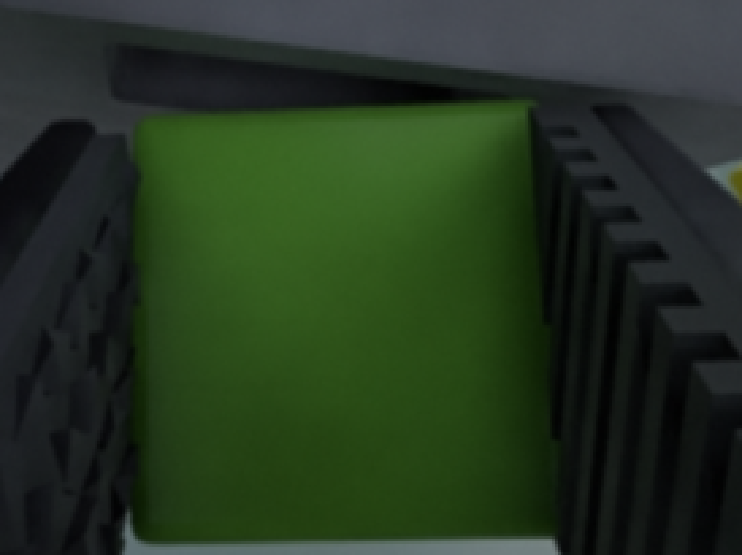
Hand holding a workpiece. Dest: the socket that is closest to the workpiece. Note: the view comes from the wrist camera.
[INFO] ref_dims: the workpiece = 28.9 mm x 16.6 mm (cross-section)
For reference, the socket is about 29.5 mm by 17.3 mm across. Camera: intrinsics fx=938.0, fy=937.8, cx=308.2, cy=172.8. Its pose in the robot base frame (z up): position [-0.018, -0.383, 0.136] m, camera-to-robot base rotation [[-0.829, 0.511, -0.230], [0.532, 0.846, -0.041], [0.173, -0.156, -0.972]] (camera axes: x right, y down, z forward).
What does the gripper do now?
Tilt the workpiece's rear end 6.5° left, pivoting on its leading end. Roll it 12.7° clockwise, as seen from its rear end. Move the workpiece 3.5 mm left and 0.9 mm to the far side. Then push it straight in.

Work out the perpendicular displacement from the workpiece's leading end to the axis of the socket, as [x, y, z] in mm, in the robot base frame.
[2.6, -2.0, -1.5]

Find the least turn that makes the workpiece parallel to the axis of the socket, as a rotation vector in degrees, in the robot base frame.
[-1, 1, -6]

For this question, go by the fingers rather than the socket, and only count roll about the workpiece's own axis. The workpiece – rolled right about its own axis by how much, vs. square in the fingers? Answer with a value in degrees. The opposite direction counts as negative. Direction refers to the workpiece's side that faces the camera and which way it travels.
-2.0
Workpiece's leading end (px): (339, 130)
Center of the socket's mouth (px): (297, 98)
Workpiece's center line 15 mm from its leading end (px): (346, 326)
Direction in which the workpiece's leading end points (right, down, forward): [-0.03, -0.98, 0.18]
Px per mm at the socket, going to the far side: 3.2
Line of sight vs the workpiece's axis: 76.8°
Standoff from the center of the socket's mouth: 2.5 mm
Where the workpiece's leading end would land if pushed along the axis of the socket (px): (342, 99)
